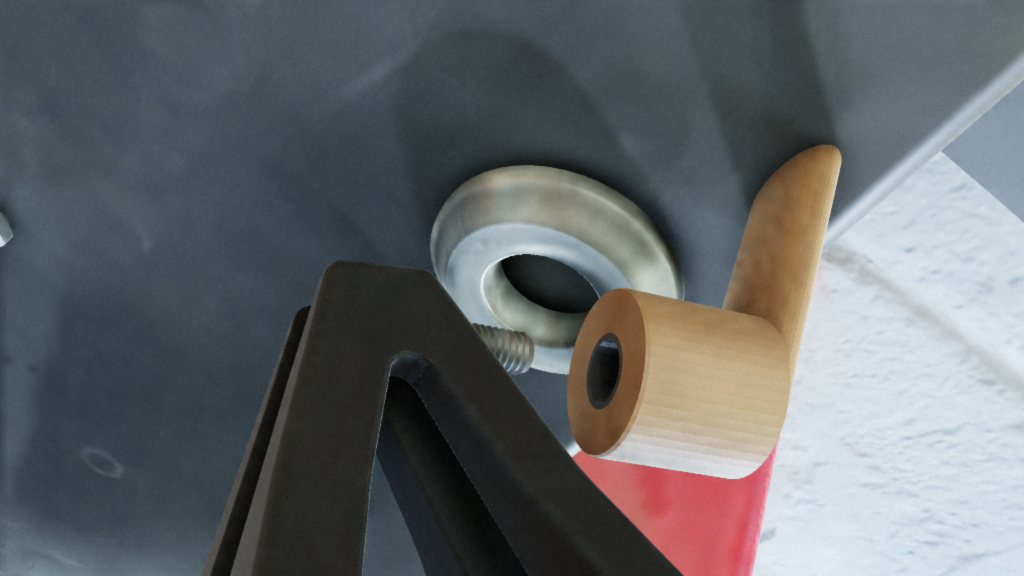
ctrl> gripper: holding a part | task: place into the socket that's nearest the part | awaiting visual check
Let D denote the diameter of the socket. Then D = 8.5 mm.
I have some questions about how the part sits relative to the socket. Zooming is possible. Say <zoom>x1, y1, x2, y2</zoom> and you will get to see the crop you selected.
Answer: <zoom>460, 250, 650, 440</zoom>
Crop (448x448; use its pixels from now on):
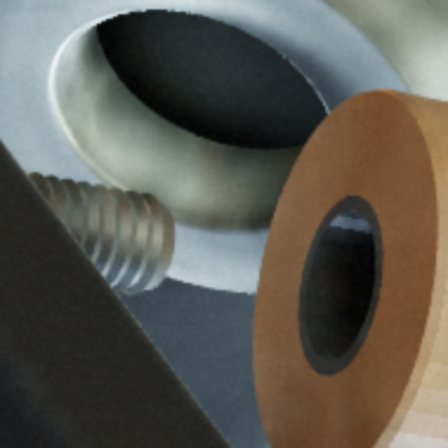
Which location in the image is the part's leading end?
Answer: (155, 247)
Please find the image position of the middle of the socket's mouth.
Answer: (339, 285)
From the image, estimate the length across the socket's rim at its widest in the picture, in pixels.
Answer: 153
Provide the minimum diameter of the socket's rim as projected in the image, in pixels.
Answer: 67
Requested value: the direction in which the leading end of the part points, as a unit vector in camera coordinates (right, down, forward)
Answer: [0.88, 0.19, 0.43]
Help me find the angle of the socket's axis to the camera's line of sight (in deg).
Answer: 64
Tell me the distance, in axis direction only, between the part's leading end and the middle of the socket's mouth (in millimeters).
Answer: 8.3
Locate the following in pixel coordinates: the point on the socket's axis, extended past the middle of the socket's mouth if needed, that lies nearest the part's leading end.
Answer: (205, 260)
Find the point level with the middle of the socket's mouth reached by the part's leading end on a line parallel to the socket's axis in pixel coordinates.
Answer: (284, 271)
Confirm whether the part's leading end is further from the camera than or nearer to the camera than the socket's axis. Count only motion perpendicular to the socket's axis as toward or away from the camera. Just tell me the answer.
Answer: Further
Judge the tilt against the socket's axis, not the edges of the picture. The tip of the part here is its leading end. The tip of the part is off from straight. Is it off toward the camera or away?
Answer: away
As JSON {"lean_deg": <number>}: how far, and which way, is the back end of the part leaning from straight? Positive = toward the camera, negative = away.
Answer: {"lean_deg": 5}
